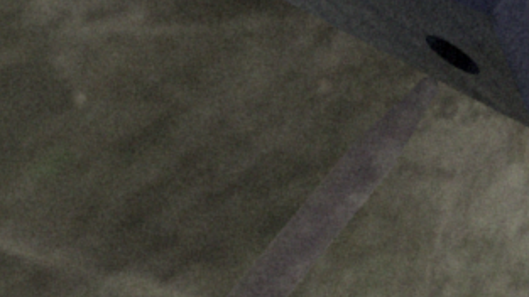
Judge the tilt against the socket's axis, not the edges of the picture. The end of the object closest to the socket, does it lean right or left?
It leans right.

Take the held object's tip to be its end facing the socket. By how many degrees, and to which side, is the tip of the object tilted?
5° to the right

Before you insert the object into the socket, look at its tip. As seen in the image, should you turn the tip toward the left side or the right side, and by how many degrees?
The left side, 5 degrees

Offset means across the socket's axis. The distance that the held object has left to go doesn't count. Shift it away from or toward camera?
Away
